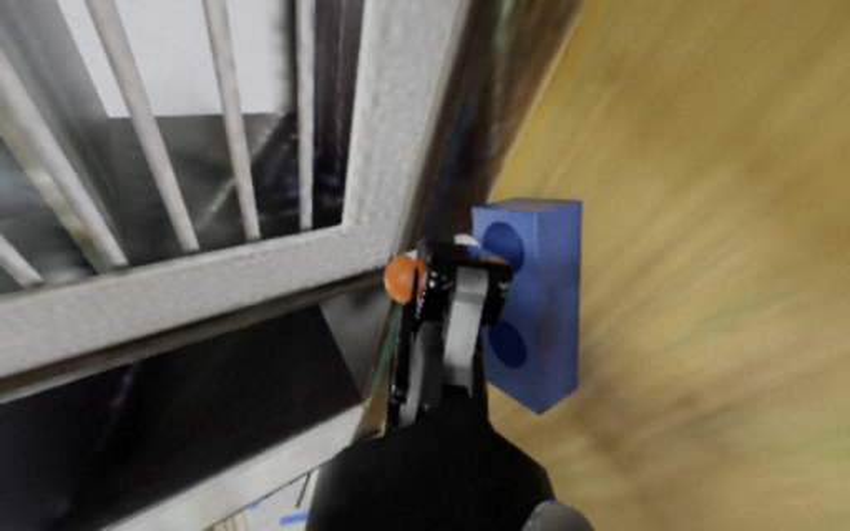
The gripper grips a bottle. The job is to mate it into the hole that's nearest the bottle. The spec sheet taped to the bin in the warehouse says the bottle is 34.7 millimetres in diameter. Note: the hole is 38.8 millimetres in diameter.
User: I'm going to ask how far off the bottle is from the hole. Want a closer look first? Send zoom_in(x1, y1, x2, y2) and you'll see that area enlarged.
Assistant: zoom_in(350, 150, 550, 350)
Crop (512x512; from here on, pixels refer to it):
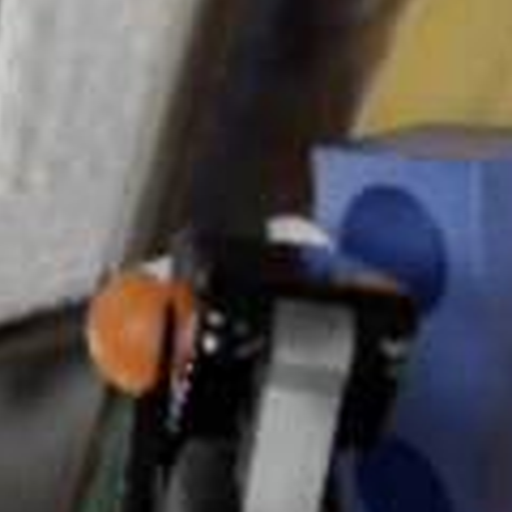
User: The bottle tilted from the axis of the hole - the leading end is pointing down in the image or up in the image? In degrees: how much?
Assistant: 0 deg
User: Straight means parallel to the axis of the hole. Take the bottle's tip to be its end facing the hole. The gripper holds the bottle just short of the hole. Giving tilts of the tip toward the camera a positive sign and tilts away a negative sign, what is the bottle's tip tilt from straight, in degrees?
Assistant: -3°
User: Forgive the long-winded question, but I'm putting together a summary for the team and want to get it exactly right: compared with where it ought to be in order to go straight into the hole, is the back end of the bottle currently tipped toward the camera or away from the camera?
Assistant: Toward
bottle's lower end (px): [301, 283]
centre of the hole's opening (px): [390, 256]
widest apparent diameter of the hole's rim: 145 px
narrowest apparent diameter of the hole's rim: 102 px
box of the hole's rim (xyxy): [340, 184, 447, 325]
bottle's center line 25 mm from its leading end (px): [224, 307]
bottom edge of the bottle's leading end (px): [322, 348]
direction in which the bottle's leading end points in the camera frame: [0.80, -0.24, 0.55]
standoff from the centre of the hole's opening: 28 mm
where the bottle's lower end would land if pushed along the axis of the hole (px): [379, 258]
